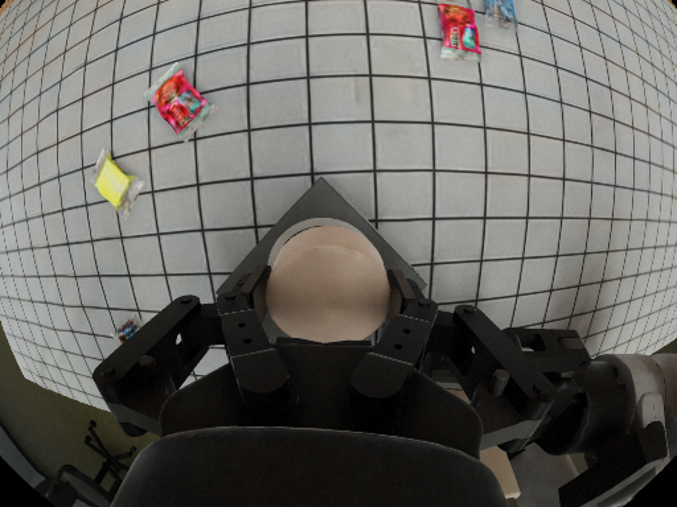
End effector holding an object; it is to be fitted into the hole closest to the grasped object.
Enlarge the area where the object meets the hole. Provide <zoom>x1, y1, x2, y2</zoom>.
<zoom>260, 140, 460, 340</zoom>
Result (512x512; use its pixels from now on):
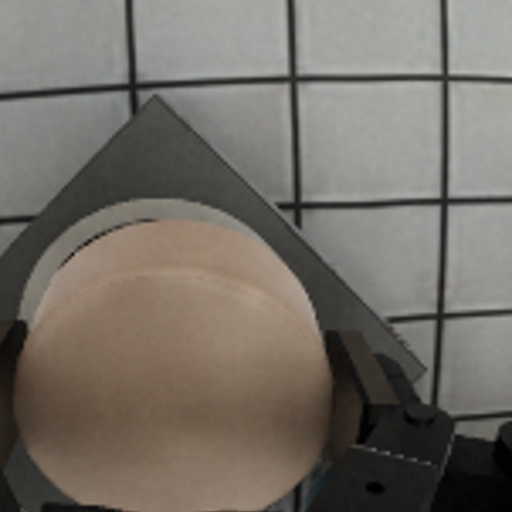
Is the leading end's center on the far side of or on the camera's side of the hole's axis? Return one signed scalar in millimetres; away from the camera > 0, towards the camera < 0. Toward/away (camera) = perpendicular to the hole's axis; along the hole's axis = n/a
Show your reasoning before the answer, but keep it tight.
Leading end at (175, 351), hole at (160, 341)
Gap along the axis ≈ 31.0 mm
Pushed straight in, it lands at (177, 310)
Its miss has a component of 32.5 px towards the camera
Scale that way ≈ 3.57 px/mm
Offset = 32.5 / 3.57 = 9.1 mm
Final answer: -9.1
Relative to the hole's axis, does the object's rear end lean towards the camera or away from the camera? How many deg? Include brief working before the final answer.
If it were straight, the object would be seen about 21° from end-on
It's seen about 31° from end-on
Its rear end leans 31 - 21 = 10° away from the camera, so its leading end points towards the camera
Final answer: away, 10°
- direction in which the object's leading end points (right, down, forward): [0.00, -0.45, 0.89]
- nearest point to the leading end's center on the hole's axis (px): (155, 387)
